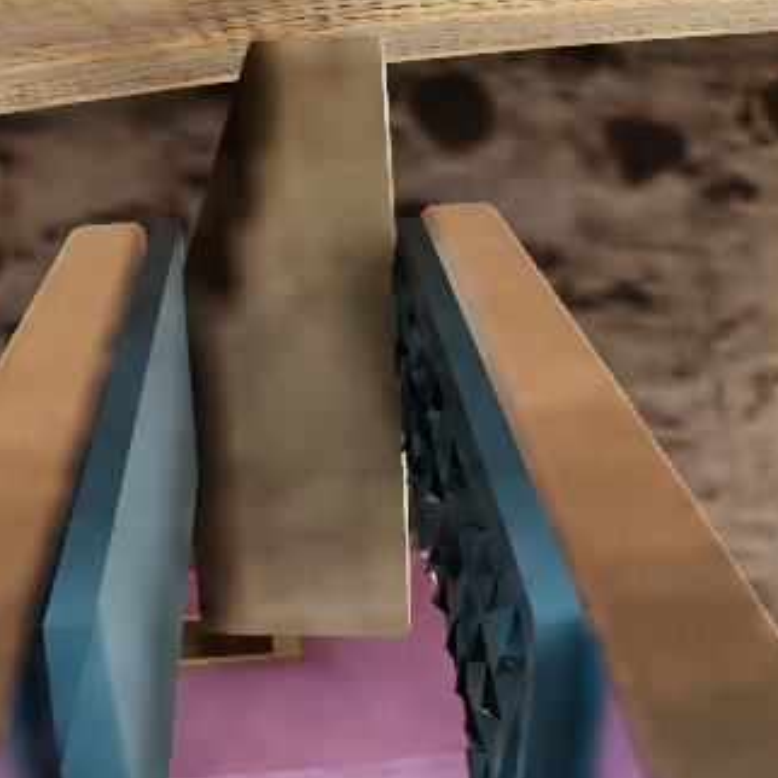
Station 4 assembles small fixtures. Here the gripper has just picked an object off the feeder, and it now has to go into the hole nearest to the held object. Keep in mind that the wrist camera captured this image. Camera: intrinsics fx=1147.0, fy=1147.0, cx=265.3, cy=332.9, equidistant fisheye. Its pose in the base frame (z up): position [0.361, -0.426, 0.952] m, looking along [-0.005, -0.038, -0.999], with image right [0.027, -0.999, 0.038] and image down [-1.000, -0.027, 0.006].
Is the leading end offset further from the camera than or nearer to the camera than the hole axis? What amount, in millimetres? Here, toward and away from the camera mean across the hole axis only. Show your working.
Leading end at (307, 620), hole at (169, 640)
Gap along the axis ≈ 5.1 mm
Pushed straight in, it lands at (310, 669)
Its miss has a component of 40.6 px nearer to the camera
Scale that way ≈ 5.44 px/mm
Offset = 40.6 / 5.44 = 7.5 mm
=> Nearer, 7.5 mm

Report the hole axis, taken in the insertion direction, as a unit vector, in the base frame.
[-0.96, -0.10, -0.24]

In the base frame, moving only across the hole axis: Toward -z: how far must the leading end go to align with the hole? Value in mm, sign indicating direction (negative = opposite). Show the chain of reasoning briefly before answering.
Move to the right ≈ -12.7 mm, along [0.11, -0.99, -0.01]
Move further from the camera ≈ 7.5 mm, along [0.24, 0.04, -0.97]
z: -12.7 × -0.01 + 7.5 × -0.97 = -7.1 mm
=> 7.1

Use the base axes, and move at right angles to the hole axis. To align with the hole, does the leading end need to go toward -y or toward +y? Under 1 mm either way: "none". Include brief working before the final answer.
Move to the right ≈ -12.7 mm, along [0.11, -0.99, -0.01]
Move further from the camera ≈ 7.5 mm, along [0.24, 0.04, -0.97]
y: -12.7 × -0.99 + 7.5 × 0.04 = 12.9 mm
=> +y

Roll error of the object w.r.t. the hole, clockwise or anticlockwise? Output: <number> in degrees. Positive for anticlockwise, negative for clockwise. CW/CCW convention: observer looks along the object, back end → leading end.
-11

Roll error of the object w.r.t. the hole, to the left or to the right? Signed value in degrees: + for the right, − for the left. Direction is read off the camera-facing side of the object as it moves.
-11

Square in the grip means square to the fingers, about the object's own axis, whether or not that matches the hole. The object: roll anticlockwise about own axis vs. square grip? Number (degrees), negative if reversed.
-8

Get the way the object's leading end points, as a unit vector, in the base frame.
[-0.97, -0.10, -0.23]

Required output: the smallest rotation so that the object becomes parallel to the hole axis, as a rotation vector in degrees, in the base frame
[0, -1, 0]
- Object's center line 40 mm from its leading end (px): (280, 159)
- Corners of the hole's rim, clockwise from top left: (71, 628), (270, 614), (275, 652), (63, 667)
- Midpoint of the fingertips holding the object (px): (288, 326)
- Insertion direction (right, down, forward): [0.07, 0.97, 0.25]
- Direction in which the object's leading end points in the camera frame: [0.06, 0.97, 0.24]
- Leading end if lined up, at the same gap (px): (164, 593)
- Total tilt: 1°
